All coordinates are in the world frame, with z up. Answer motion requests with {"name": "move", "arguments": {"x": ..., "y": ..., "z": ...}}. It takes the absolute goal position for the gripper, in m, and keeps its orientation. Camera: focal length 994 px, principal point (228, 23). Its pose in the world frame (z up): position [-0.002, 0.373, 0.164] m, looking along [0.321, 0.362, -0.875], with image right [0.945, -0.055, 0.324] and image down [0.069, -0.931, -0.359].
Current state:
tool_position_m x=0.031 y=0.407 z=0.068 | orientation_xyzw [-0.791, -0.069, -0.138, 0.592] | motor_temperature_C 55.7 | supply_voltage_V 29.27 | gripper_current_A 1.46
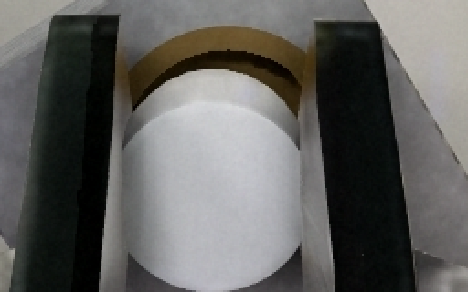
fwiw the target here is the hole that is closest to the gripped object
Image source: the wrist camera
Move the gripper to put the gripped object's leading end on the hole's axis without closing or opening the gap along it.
{"name": "move", "arguments": {"x": 0.033, "y": 0.407, "z": 0.068}}
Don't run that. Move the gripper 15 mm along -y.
{"name": "move", "arguments": {"x": 0.031, "y": 0.392, "z": 0.068}}
